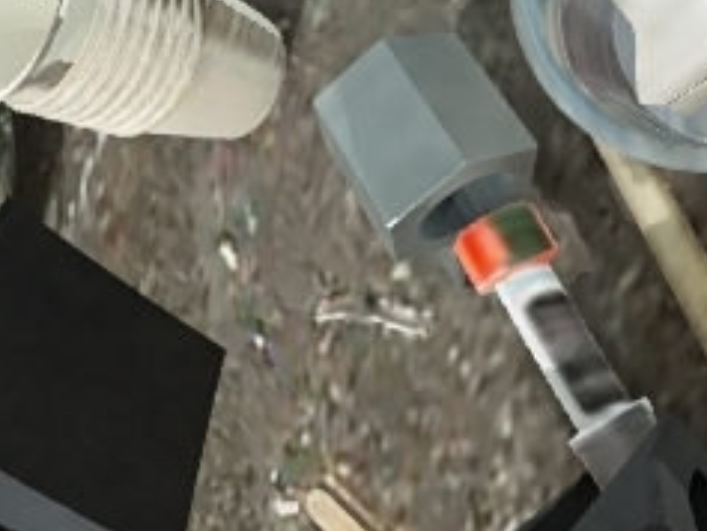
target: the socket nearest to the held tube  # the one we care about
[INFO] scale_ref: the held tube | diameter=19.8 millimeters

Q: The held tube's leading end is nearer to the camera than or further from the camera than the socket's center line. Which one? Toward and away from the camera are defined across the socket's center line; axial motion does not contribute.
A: Further
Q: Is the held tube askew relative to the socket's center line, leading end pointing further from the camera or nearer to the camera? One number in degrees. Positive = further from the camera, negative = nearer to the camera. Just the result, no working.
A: -5
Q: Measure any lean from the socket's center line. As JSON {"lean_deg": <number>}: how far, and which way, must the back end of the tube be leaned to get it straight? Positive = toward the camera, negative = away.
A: {"lean_deg": 5}
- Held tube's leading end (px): [491, 222]
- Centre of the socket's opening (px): [465, 207]
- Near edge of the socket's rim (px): [454, 191]
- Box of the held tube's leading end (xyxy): [451, 198, 530, 246]
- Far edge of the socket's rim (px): [475, 221]
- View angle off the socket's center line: 70 degrees
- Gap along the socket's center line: 0.21 cm
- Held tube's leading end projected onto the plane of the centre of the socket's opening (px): [486, 215]
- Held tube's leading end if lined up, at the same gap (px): [470, 215]
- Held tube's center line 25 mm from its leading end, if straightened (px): [554, 314]
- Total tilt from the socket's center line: 6 degrees
